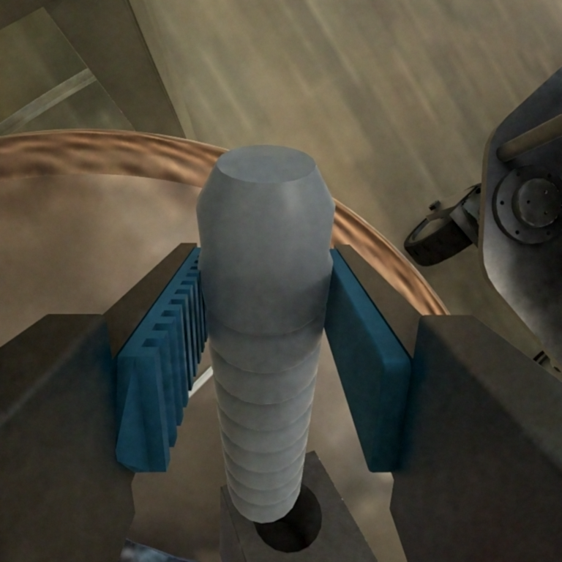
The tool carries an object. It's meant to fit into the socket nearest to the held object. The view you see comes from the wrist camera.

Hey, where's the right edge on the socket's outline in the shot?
(322, 520)
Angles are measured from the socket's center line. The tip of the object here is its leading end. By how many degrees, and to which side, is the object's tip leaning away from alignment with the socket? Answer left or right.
3 degrees, right
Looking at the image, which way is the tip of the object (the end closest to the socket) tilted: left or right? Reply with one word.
right
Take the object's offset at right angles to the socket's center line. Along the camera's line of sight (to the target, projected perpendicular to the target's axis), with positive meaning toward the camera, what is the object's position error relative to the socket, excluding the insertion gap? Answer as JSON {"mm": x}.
{"mm": 2.5}
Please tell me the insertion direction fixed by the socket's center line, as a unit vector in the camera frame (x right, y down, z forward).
[-0.09, 0.84, 0.53]
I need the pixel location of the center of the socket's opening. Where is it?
(287, 512)
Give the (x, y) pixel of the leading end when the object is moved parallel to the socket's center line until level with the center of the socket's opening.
(260, 514)
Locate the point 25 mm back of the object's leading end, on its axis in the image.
(264, 449)
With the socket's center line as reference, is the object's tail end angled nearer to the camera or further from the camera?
nearer
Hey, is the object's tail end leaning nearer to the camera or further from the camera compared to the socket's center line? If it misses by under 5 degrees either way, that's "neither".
nearer
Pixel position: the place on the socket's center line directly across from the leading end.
(293, 482)
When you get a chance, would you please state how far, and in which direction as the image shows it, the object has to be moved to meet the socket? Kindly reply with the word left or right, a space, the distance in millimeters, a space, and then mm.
right 10.2 mm
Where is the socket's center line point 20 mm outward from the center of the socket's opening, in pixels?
(293, 484)
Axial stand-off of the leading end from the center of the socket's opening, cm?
2.12 cm
